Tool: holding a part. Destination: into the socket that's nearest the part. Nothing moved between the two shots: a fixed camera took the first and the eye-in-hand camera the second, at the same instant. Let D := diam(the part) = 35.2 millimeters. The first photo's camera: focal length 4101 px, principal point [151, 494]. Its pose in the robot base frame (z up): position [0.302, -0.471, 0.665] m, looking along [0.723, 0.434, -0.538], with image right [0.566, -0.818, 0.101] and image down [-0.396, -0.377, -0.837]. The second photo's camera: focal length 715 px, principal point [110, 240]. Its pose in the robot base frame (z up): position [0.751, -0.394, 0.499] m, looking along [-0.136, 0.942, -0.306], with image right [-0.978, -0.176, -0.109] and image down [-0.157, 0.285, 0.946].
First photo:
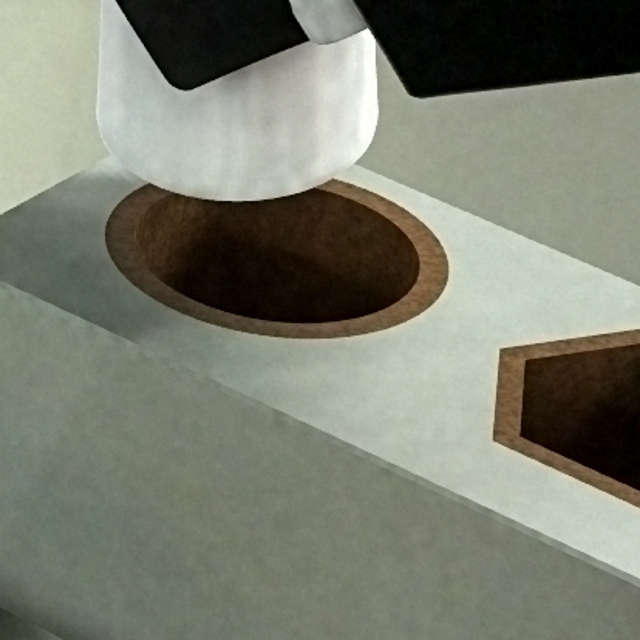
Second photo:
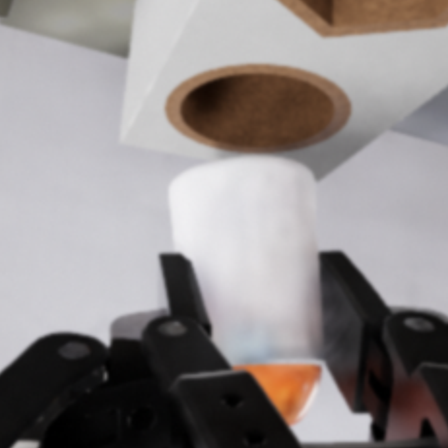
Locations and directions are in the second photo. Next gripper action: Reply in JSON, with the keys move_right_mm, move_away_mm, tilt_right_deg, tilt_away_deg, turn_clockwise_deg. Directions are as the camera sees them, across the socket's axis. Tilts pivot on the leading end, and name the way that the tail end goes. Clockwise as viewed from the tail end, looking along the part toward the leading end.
{"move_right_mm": 2.9, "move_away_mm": -7.7, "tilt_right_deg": -7, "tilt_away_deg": -5, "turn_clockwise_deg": 0}
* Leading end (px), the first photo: [237, 130]
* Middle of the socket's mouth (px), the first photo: [277, 249]
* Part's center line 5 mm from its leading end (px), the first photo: [237, 96]
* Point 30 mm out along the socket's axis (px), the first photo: [306, 36]
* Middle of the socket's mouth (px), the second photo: [255, 113]
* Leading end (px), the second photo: [239, 178]
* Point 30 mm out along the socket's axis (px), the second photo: [249, 231]
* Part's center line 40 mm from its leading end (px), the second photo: [252, 342]
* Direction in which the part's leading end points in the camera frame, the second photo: [-0.03, -0.97, 0.25]
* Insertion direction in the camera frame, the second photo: [0.11, -0.95, 0.31]
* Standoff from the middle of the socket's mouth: 14 mm
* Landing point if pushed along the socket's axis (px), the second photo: [242, 128]
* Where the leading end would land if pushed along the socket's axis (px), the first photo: [224, 226]

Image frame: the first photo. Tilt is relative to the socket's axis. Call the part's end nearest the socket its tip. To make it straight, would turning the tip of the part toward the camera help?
Yes
